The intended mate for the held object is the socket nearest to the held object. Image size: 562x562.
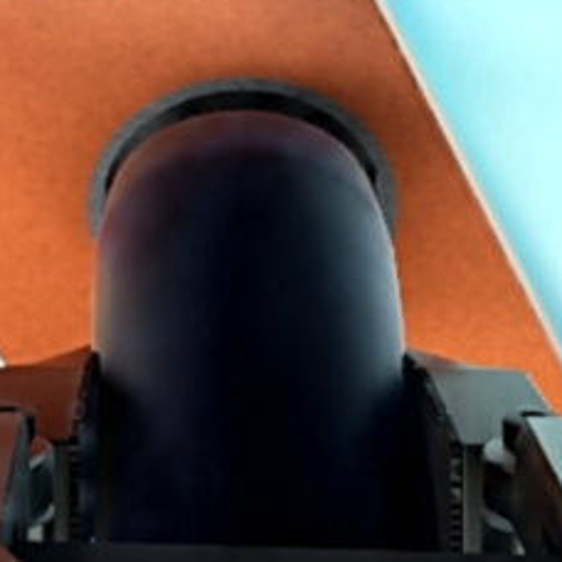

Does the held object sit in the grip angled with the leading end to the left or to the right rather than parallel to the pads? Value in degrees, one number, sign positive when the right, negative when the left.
0
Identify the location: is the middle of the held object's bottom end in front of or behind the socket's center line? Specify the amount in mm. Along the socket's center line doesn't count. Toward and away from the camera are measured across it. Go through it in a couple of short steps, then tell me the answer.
Leading end at (239, 205), socket at (241, 211)
Gap along the axis ≈ 2.6 mm
Pushed straight in, it lands at (239, 196)
Its miss has a component of 15.5 px toward the viewer
Scale that way ≈ 5.37 px/mm
Offset = 15.5 / 5.37 = 2.9 mm
Answer: 2.9 mm in front
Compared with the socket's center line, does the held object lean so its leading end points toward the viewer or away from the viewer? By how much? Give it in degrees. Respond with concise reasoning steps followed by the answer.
Leading end at (239, 205)
50 mm back along its center line: (253, 477)
If it were straight, that would be at (251, 435)
The difference has a component of 45.0 px away from the viewer
At about 6.05 px/mm, that's 45.0 / 6.05 = 7.4 mm
Its back end leans asin(7.4 / 50) = 9° that way, so its leading end points toward the viewer
Answer: 9 degrees toward
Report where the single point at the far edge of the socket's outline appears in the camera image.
(247, 324)
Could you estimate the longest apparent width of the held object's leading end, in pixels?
263
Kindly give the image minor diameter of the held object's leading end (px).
193
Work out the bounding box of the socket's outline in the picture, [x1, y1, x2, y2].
[101, 90, 382, 323]
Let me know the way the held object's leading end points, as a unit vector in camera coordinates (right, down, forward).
[0.03, -0.57, 0.82]
